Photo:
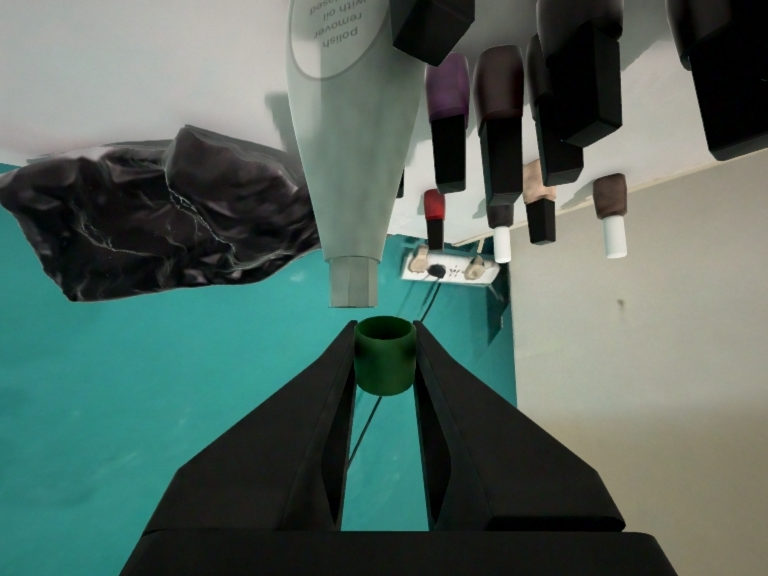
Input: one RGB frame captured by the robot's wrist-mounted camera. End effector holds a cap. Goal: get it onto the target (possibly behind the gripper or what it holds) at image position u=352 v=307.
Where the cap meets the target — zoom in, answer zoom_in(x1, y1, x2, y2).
zoom_in(300, 270, 470, 440)
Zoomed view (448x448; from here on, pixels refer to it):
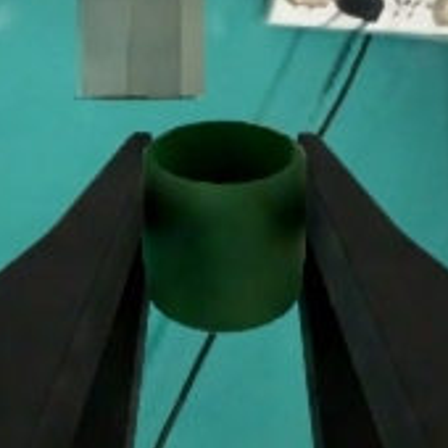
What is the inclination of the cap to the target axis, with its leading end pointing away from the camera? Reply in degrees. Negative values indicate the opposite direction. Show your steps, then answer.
If it were straight, the cap would be seen about 91° from end-on
It's seen about 116° from end-on
Its back end leans 116 - 91 = 25° away from the camera, so its leading end points towards the camera
Answer: -25
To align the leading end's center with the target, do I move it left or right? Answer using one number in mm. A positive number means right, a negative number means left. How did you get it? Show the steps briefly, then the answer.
Leading end at (223, 149), target at (139, 98)
Gap along the axis ≈ 7.2 mm
Pushed straight on, it lands at (223, 96)
Its miss has a component of 83.6 px right
Scale that way ≈ 7.25 px/mm
Offset = 83.6 / 7.25 = 11.5 mm
Answer: -11.5
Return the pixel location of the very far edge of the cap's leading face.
(219, 116)
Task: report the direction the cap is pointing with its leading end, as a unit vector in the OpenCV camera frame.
[0.00, -0.95, -0.31]
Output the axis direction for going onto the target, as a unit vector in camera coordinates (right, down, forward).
[-0.01, -0.99, 0.12]
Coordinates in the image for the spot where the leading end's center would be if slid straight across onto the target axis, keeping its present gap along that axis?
(139, 150)
